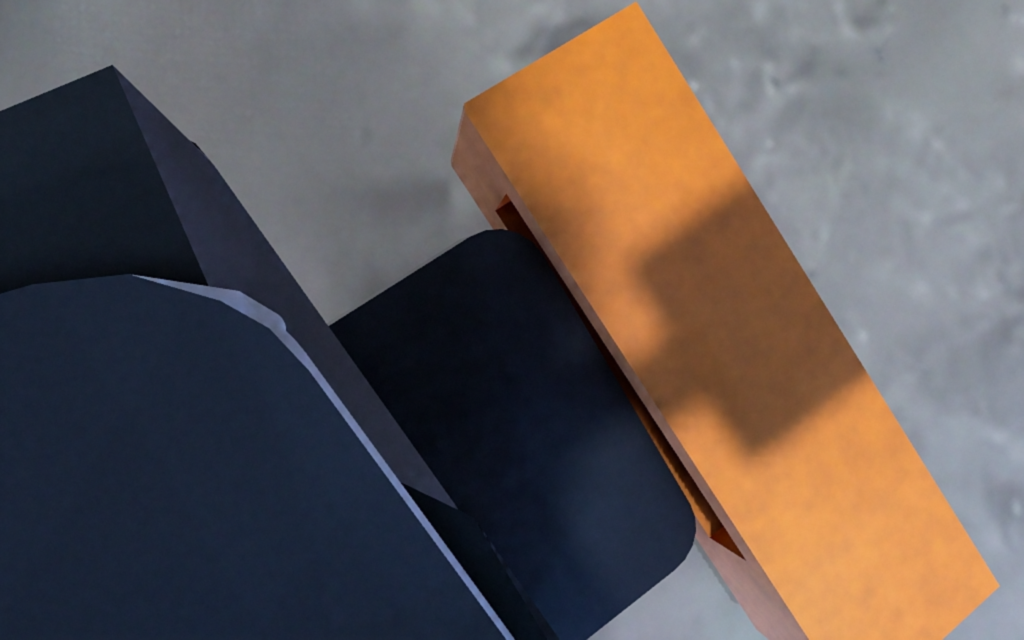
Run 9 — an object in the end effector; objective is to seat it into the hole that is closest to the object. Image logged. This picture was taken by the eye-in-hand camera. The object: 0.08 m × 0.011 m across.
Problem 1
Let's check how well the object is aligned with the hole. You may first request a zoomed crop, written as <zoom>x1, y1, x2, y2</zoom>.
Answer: <zoom>360, 60, 940, 640</zoom>
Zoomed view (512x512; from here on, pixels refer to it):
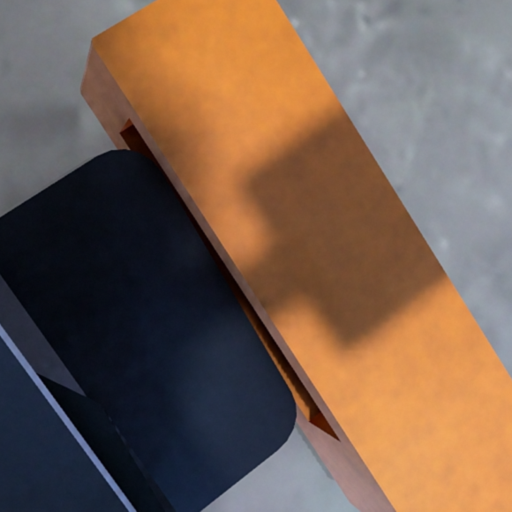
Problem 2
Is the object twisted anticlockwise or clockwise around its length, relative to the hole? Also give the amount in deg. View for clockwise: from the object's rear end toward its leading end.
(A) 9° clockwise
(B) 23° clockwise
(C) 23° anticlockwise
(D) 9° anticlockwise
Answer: A
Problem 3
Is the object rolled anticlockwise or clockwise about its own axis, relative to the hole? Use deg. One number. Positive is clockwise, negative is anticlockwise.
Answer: +9
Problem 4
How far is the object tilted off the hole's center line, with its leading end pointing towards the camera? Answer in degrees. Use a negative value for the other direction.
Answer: +1
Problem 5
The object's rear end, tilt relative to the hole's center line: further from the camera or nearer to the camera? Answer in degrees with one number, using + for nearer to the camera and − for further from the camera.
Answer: -1
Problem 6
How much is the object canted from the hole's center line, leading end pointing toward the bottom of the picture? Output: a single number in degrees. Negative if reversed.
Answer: +1
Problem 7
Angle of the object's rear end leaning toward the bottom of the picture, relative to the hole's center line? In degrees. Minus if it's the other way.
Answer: -1
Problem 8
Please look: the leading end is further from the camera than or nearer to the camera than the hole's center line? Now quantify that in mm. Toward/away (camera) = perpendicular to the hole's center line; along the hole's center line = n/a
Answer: 4 mm further
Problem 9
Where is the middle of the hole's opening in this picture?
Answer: (226, 282)
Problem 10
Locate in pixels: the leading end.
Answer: (220, 283)
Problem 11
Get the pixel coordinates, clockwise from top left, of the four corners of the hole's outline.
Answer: (129, 117), (341, 442), (308, 421), (119, 133)
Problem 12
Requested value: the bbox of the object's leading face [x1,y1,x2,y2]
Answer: [136, 151, 301, 408]
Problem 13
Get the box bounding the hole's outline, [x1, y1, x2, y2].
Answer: [119, 117, 341, 442]
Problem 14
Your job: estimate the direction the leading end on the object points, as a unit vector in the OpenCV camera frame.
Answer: [0.82, -0.55, 0.16]
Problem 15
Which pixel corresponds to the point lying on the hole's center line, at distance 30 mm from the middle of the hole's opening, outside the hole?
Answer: (116, 361)
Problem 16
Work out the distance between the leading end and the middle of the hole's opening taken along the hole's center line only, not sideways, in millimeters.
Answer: 0
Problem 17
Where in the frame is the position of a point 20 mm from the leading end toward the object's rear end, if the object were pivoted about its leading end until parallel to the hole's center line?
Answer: (150, 334)
